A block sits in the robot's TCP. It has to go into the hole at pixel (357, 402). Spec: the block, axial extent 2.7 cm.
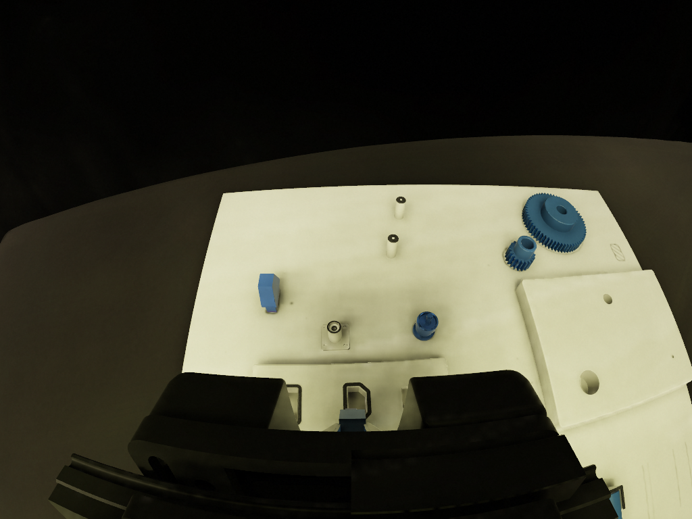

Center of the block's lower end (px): [352, 422]
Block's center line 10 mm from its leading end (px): [352, 428]
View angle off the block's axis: 17°
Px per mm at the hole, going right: 1.8
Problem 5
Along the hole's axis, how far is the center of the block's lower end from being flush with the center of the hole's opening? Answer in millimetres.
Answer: Can't tell exactly from nearly end-on: probably 2 to 22 mm. A side view would help.
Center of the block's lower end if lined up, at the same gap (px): [357, 399]
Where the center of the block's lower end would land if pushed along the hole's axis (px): [352, 424]
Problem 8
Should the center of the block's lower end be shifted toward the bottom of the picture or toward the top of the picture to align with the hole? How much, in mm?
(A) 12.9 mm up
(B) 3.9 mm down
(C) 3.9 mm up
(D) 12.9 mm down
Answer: A
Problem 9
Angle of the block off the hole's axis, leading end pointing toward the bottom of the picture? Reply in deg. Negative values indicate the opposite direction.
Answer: -26
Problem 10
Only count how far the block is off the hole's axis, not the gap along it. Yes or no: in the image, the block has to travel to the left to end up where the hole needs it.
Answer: No
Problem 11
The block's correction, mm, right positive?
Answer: 2.5 mm
